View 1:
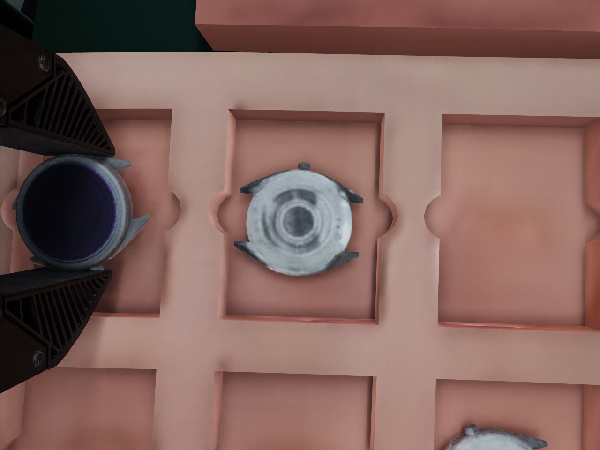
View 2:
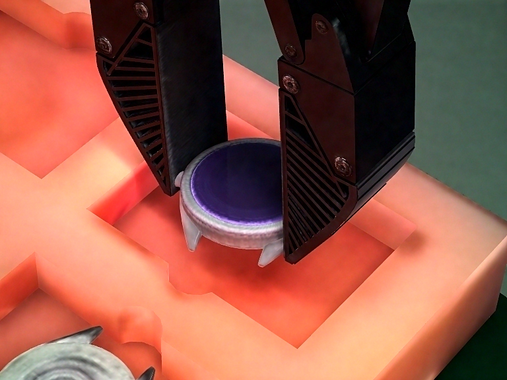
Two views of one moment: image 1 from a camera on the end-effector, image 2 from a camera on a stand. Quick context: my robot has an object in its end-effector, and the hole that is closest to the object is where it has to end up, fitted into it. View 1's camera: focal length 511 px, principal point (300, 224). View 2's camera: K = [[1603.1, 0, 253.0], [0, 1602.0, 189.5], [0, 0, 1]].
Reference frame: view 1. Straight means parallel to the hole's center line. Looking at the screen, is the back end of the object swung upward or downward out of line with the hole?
downward
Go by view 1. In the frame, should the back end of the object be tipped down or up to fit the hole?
up
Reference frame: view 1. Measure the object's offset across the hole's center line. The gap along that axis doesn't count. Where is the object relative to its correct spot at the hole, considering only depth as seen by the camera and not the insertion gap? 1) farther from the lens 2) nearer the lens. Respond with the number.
1
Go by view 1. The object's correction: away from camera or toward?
Toward the camera.
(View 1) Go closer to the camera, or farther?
Closer.
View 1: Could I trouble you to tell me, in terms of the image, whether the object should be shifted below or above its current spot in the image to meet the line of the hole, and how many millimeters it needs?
Above, 1 mm
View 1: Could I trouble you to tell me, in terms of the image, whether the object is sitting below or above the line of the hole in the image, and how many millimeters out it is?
Below, 1 mm
